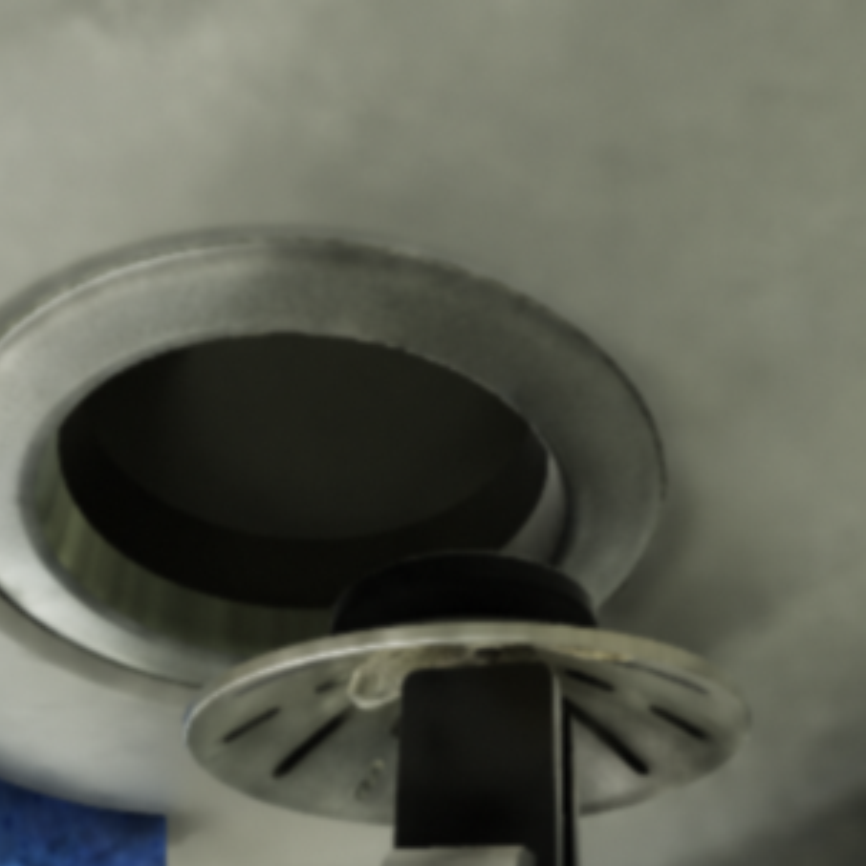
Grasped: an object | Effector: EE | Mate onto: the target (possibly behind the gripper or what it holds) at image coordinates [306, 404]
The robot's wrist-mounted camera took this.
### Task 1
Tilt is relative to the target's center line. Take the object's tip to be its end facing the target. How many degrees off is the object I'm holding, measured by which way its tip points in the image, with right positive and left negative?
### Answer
2.3°
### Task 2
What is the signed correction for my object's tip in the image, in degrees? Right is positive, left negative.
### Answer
-2.3°
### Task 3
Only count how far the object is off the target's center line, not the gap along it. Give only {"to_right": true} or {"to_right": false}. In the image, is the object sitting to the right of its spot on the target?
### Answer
{"to_right": true}
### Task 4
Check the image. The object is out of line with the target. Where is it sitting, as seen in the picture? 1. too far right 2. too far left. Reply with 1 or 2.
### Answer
1
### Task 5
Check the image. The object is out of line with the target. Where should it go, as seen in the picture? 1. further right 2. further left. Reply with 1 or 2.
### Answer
2
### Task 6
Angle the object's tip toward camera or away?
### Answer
away
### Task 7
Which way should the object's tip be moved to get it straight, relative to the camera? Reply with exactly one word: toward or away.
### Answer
away
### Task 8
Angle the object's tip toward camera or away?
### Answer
away
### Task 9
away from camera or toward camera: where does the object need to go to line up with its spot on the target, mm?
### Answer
toward camera, 5 mm
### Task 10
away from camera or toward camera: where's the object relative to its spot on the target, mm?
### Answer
away from camera, 5 mm
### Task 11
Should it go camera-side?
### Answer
Yes.
